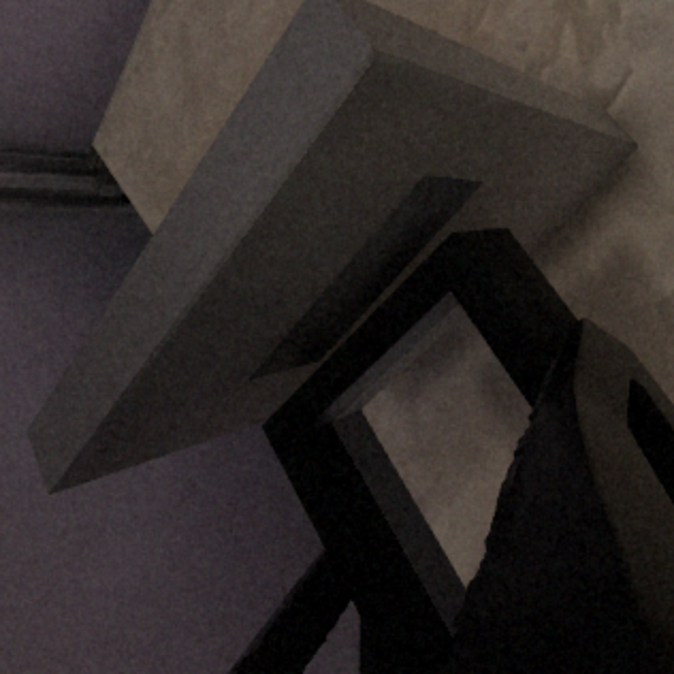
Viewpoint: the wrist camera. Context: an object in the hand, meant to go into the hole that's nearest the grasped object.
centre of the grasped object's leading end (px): (379, 329)
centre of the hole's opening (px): (362, 283)
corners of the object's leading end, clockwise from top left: (452, 229), (507, 225), (328, 398), (259, 426)
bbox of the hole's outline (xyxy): [247, 175, 484, 380]
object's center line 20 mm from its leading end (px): (428, 406)
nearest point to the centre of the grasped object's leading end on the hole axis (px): (389, 326)
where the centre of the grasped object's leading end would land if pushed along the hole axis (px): (352, 285)
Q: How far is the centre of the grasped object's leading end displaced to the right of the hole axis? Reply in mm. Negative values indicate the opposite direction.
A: -2
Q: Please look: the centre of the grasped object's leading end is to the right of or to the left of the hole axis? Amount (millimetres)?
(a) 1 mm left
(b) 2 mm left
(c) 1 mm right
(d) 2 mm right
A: b
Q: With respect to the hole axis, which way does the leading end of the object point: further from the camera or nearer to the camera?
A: nearer
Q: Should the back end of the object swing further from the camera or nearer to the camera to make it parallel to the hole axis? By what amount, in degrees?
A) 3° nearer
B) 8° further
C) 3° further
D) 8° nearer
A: A
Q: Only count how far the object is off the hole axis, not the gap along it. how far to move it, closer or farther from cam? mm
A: farther, 3 mm
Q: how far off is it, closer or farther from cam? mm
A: closer, 3 mm
